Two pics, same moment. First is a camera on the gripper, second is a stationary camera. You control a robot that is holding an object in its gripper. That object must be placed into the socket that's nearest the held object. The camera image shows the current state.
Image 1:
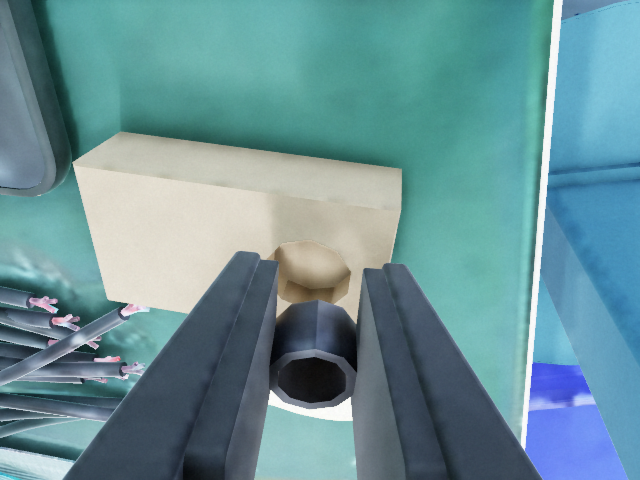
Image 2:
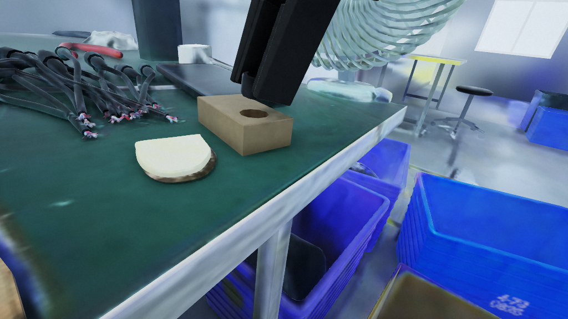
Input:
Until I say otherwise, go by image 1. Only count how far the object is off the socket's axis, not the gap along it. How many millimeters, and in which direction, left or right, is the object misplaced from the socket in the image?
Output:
4 mm, right
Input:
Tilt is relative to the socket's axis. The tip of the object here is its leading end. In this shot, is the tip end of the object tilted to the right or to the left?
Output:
It's tilted to the left.
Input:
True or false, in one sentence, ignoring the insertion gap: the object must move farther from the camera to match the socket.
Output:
False, it must not move farther from the camera.
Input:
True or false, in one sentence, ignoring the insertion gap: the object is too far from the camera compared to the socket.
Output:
True, it is too far from the camera.
